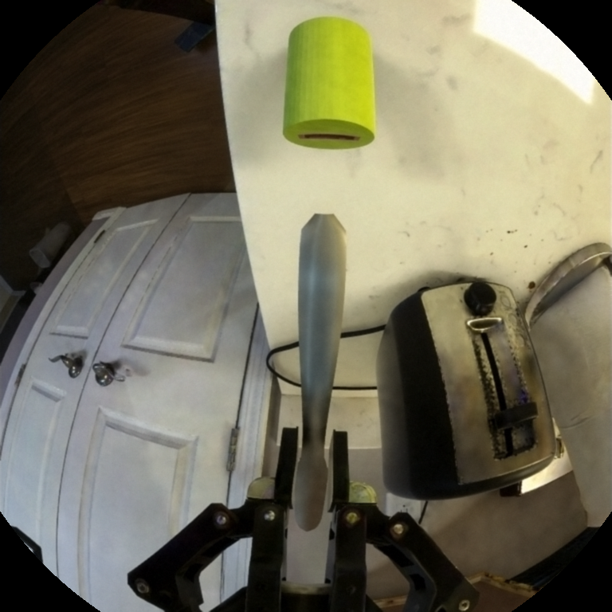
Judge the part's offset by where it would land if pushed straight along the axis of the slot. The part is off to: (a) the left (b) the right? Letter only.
a

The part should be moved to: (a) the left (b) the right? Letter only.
b

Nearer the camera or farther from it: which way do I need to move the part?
Farther from it.

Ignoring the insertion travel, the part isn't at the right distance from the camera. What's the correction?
Move it farther from the camera.
